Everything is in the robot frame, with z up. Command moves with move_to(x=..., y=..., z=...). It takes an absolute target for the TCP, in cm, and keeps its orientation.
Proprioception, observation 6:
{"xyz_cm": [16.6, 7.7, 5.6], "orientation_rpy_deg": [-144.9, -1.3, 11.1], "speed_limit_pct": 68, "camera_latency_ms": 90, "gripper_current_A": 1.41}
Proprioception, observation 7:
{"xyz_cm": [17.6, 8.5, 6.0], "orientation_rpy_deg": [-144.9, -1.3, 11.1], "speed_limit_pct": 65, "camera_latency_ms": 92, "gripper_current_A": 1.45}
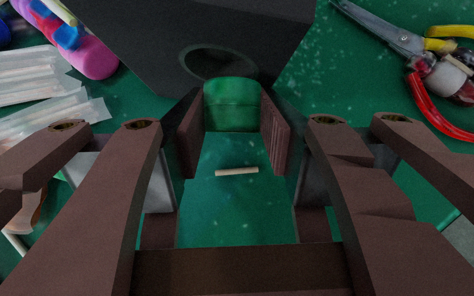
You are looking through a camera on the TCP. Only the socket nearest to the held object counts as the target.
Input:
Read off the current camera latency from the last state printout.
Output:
92 ms
